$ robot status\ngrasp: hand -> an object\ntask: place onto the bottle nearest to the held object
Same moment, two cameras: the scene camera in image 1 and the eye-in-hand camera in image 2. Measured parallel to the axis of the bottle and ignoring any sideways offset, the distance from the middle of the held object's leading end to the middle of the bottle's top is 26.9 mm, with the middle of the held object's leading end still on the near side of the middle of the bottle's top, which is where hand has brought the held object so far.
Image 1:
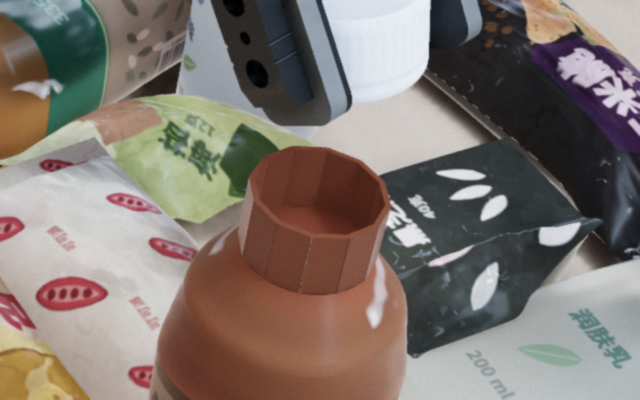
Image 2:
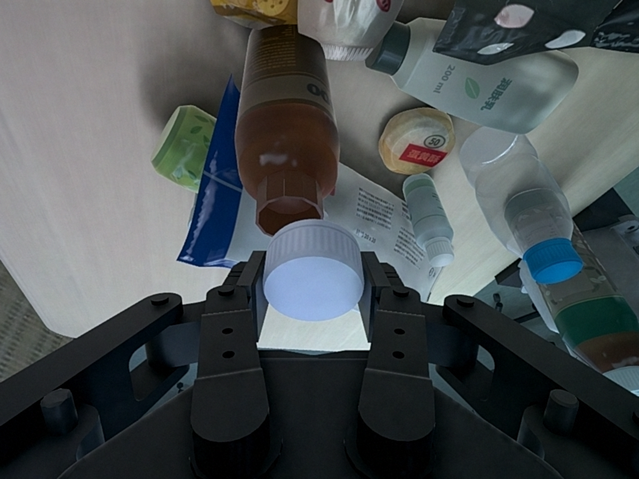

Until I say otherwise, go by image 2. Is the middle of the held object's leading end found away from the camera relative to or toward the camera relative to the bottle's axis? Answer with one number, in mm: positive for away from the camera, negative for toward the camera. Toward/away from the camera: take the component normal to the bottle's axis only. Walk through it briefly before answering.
Image 2: leading end at (313,253), bottle at (289,220)
Image 1: leading end at (342,62), bottle at (320,191)
Let g be the gap along the axis, d the offset away from image 2's camera, and s the offset to the right in image 2
s ≈ 10.1 mm
In image 2 it looks 14.2 mm out along the axis: 0.76 g + 0.65 d - 0.02 s = 14.2
In image 1 it looks 29.3 mm out along the axis: 0.78 g - 0.35 d + 0.52 s = 29.3
Solving: g = 26.7 mm, d = -9.1 mm
=> -9.1

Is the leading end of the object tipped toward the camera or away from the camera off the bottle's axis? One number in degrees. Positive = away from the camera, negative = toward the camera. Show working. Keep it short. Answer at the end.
If it were straight, the object would be seen about 55° from end-on
It's seen about 43° from end-on
Its tail end leans 55 - 43 = 12° toward the camera, so its leading end points away from the camera
=> 12

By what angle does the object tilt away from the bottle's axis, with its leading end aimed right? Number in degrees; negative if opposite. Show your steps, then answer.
Leading end at (313,253)
20 mm back along its center line: (313,290)
If it were straight, that would be at (316,296)
The difference has a component of 2.8 px left
At about 2.62 px/mm, that's 2.8 / 2.62 = 1.1 mm
Its tail end leans asin(1.1 / 20) = 3° that way, so its leading end points right
=> 3
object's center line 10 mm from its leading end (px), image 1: (342,23)
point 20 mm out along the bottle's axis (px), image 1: (336,122)
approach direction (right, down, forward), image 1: [-0.18, 0.75, 0.63]
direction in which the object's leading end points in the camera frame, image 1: [0.00, 0.82, 0.57]
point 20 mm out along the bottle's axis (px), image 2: (290,253)
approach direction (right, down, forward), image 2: [-0.06, -0.79, 0.61]
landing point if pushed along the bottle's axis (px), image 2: (310,206)
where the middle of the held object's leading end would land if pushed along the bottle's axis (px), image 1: (321,154)
